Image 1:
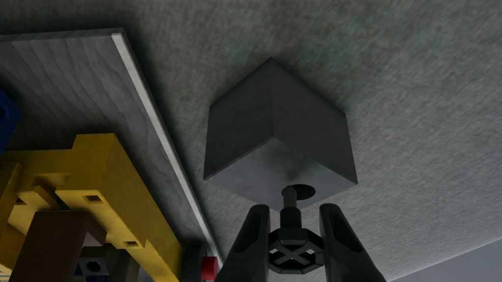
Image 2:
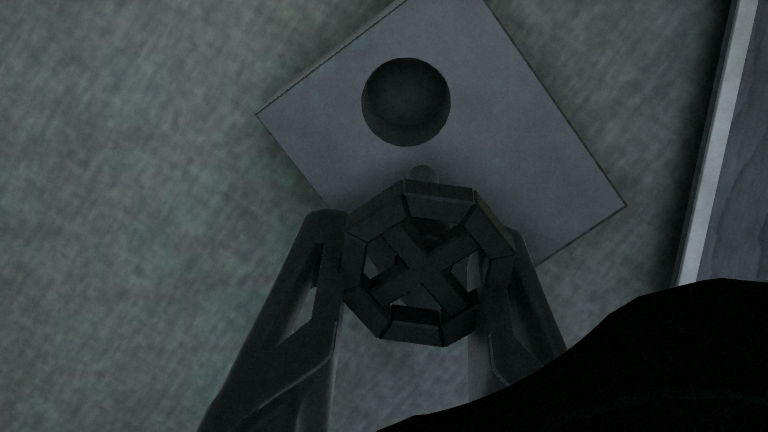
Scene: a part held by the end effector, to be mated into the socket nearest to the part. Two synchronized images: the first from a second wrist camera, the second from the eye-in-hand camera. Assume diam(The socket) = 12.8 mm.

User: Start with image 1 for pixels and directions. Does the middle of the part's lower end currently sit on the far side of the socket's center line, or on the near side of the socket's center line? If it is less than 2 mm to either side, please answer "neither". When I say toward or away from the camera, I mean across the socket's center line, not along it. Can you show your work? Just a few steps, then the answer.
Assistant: Leading end at [289, 187], socket at [298, 192]
Gap along the axis ≈ 2.7 mm
Pushed straight in, it lands at [289, 180]
Its miss has a component of 12.4 px to the near side
Scale that way ≈ 1.33 px/mm
Offset = 12.4 / 1.33 = 9.3 mm
=> Near side
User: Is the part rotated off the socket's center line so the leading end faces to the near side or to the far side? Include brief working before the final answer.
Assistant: If it were straight, the part would be seen about 61° from end-on
It's seen about 50° from end-on
Its rear end leans 61 - 50 = 11° to the near side, so its leading end points to the far side
=> Far side
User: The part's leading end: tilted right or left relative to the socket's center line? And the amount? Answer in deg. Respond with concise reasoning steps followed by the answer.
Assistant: Leading end at [289, 187]
20 mm back along its center line: [291, 235]
If it were straight, that would be at [292, 241]
The difference has a component of 1.0 px left
At about 3.15 px/mm, that's 1.0 / 3.15 = 0.3 mm
Its rear end leans asin(0.3 / 20) = 1° that way, so its leading end points right
=> Right, 1°
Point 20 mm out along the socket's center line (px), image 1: [302, 243]
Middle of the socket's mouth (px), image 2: [405, 102]
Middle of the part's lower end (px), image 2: [422, 172]
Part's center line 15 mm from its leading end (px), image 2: [423, 222]
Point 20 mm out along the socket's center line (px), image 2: [404, 129]
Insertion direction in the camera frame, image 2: [0.03, -0.28, 0.96]
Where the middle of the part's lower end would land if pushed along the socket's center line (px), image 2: [422, 168]
